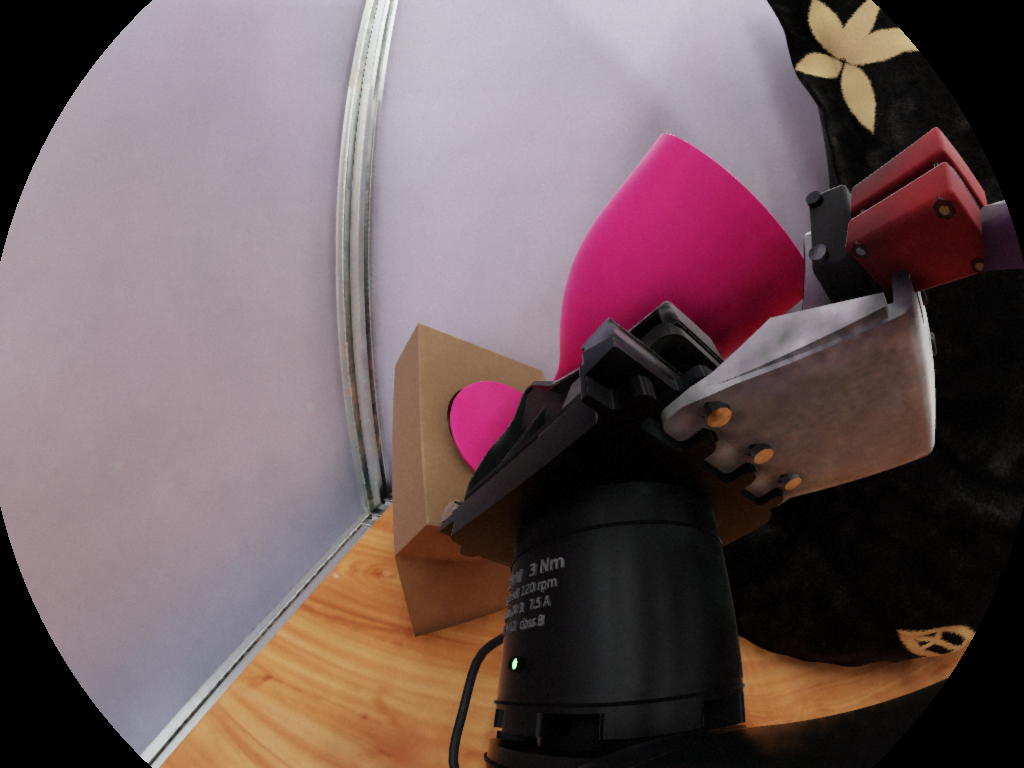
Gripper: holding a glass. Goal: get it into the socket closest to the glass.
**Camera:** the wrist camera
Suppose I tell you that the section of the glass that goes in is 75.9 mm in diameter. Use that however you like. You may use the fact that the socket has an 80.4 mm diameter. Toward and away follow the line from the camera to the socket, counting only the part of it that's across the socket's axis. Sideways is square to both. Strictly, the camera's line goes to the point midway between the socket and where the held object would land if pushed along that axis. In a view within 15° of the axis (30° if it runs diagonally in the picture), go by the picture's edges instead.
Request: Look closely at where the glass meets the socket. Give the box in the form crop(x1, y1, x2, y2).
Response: crop(260, 60, 820, 620)
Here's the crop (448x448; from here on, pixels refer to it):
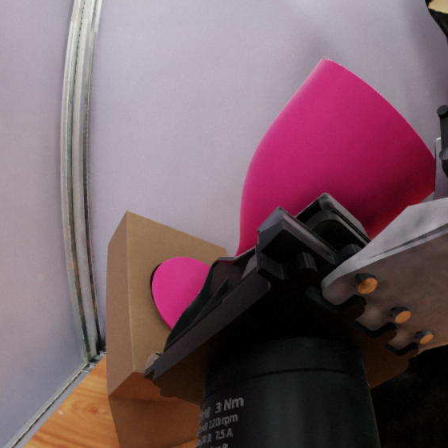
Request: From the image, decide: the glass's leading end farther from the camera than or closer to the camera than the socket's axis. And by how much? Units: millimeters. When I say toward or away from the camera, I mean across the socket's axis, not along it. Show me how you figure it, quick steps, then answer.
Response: Leading end at [199, 300], socket at [197, 300]
Gap along the axis ≈ 6.0 mm
Pushed straight in, it lands at [194, 305]
Its miss has a component of 5.6 px closer to the camera
Scale that way ≈ 0.82 px/mm
Offset = 5.6 / 0.82 = 6.8 mm
Final answer: 6.8 mm closer
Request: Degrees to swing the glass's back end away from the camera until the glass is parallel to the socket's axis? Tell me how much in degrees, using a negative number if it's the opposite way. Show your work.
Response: If it were straight, the glass would be seen about 53° from end-on
It's seen about 47° from end-on
Its back end leans 53 - 47 = 6° closer to the camera, so its leading end points farther from the camera
Final answer: 6
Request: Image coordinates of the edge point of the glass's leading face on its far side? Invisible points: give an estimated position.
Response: [220, 277]
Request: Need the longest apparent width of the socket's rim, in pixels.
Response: 106
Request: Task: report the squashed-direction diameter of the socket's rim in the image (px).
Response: 65
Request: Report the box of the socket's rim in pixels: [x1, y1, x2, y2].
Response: [150, 260, 239, 347]
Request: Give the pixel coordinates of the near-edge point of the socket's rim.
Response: [171, 327]
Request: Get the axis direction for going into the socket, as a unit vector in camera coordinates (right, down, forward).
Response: [-0.55, 0.66, 0.51]
